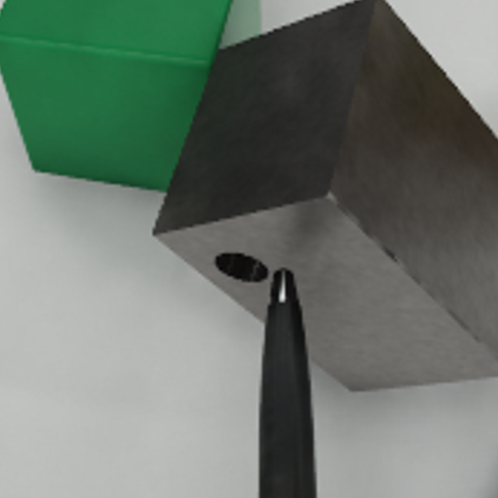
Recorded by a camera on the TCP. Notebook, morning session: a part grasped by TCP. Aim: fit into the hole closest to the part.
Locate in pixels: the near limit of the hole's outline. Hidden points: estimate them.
(244, 254)
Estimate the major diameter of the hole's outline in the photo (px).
56 px
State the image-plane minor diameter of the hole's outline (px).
26 px
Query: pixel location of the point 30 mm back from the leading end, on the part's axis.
(286, 437)
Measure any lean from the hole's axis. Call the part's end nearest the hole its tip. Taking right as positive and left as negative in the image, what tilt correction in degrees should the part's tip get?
14°
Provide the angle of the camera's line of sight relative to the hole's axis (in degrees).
62°
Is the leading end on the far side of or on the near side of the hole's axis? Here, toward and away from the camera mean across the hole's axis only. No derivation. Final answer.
Near side
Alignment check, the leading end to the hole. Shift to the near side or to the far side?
Far side
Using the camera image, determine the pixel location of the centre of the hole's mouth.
(241, 267)
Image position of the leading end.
(283, 272)
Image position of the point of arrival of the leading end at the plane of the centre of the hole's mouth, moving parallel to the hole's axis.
(287, 255)
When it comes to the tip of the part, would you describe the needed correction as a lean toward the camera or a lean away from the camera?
Toward
